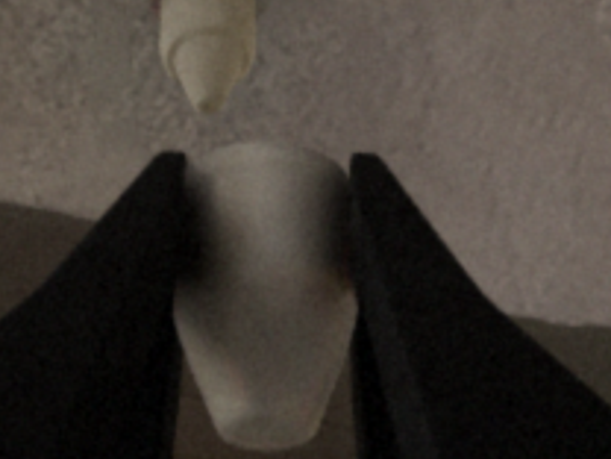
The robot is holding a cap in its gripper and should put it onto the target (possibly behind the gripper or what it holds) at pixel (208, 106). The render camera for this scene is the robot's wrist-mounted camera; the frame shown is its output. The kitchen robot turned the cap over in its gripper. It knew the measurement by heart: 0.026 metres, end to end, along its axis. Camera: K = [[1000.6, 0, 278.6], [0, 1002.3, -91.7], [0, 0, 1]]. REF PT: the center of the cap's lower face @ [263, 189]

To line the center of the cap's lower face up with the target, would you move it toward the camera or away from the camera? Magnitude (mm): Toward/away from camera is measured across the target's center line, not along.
Away, 4 mm
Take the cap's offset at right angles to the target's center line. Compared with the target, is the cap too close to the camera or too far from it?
Too close
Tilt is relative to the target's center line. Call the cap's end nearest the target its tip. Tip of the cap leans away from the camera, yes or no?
No
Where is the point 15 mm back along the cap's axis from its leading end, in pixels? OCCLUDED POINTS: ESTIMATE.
[265, 322]
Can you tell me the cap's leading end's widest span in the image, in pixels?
174 px
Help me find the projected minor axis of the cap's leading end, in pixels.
96 px
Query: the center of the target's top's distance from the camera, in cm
13.2 cm
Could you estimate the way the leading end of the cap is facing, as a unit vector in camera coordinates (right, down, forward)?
[-0.03, -0.67, 0.74]
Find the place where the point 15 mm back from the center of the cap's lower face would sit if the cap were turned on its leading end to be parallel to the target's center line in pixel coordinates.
[266, 302]
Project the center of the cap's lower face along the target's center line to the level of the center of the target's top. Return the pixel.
[260, 81]
